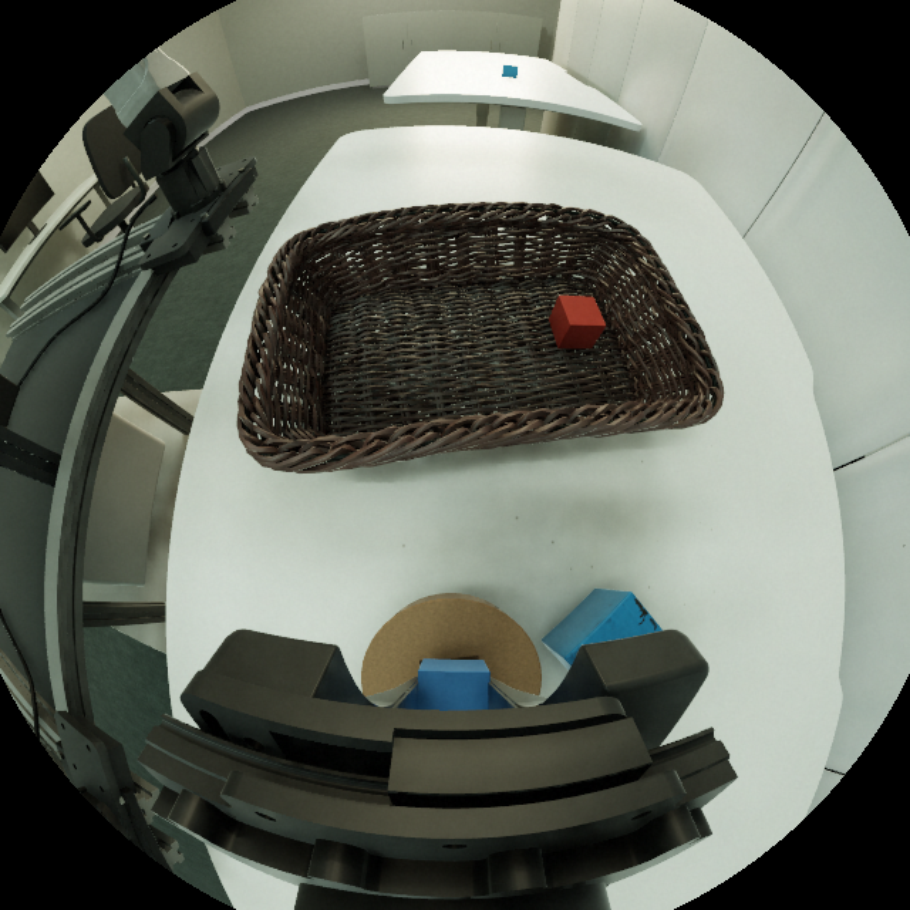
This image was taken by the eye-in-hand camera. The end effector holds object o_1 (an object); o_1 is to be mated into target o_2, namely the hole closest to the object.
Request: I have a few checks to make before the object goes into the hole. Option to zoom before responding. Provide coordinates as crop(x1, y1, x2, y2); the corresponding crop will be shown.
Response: crop(360, 590, 510, 740)
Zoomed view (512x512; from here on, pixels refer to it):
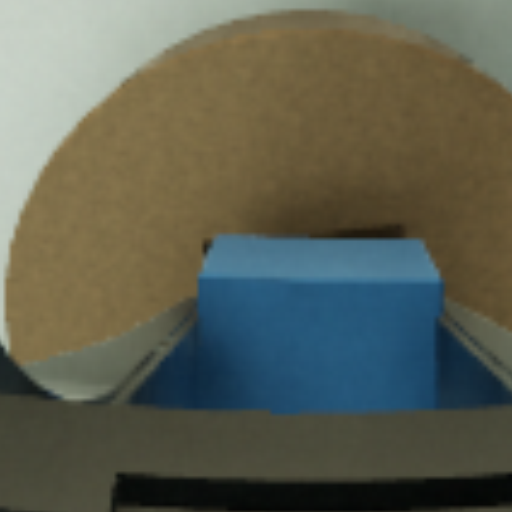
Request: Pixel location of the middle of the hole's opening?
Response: [312, 325]
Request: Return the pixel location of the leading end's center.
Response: [316, 333]
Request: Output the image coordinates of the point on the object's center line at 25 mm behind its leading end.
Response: [318, 383]
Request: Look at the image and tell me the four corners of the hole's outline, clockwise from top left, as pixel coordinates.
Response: [202, 241], [402, 224], [420, 400], [223, 417]
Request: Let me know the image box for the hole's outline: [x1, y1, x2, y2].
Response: [202, 224, 420, 417]
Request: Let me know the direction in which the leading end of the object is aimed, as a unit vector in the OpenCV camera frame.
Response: [-0.02, 0.39, 0.92]
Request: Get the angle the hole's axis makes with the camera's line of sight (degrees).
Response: 19.6°
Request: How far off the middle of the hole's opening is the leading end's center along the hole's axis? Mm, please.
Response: 13 mm
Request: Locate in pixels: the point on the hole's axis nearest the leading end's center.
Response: [312, 353]
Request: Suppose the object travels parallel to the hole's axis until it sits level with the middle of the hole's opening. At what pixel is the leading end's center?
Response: [315, 306]
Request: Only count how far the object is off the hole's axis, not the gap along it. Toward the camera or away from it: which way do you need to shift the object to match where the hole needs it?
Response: Away
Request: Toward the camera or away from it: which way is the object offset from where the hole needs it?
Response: Toward
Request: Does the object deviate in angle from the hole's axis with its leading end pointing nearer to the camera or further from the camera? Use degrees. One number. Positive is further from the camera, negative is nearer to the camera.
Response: +4.8
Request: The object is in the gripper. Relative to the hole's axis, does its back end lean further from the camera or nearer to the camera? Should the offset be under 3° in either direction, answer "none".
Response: nearer
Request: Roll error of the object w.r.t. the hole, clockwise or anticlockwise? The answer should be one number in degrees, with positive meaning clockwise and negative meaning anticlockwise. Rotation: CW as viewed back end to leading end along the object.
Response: +6.8
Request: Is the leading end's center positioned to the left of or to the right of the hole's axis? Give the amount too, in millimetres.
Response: right, 1 mm
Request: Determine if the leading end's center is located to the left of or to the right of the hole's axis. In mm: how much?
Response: right, 1 mm
